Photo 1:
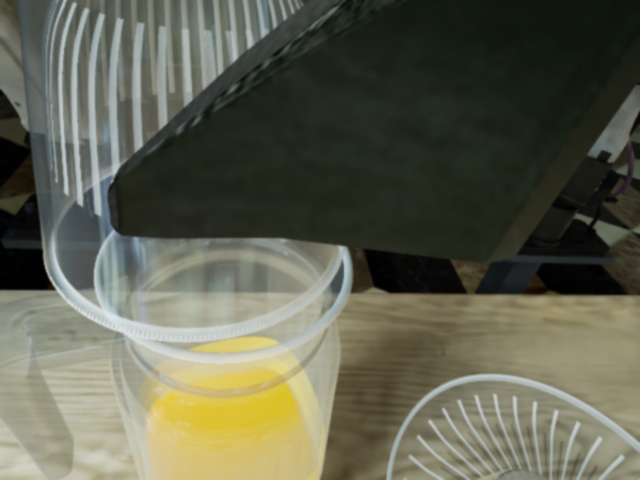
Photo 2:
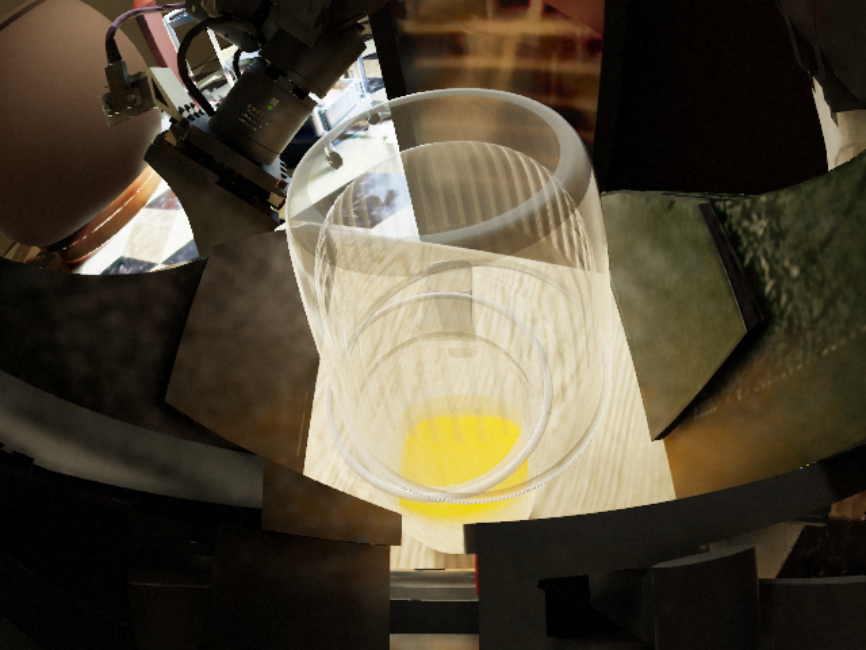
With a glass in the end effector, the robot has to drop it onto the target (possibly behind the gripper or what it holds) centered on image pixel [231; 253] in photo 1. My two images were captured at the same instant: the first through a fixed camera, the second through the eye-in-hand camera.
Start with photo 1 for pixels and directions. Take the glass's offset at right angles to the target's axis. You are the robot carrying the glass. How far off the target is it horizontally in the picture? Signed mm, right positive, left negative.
-7.4 mm
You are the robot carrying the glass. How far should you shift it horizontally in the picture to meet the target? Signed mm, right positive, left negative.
+7.4 mm
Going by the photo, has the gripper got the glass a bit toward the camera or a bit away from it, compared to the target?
A bit away from the camera, 10.8 mm.
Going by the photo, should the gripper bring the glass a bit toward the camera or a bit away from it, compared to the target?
A bit toward the camera, 10.8 mm.
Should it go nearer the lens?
Yes
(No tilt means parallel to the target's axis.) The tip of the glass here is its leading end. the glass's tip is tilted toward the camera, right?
no
